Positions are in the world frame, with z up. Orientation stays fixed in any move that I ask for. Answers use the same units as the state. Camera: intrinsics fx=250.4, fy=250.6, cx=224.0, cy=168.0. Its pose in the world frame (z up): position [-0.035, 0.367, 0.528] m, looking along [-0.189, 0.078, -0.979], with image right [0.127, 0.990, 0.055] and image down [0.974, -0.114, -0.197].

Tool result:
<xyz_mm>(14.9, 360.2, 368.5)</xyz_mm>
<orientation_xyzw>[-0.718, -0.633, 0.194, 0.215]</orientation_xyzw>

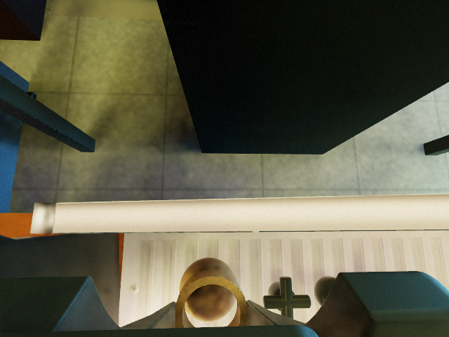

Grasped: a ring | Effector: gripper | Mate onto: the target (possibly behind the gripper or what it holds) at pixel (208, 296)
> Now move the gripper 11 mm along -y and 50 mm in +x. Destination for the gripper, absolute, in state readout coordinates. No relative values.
(64.9, 349.2, 368.5)
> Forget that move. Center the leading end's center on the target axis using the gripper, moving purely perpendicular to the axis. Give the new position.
(11.3, 358.9, 368.5)
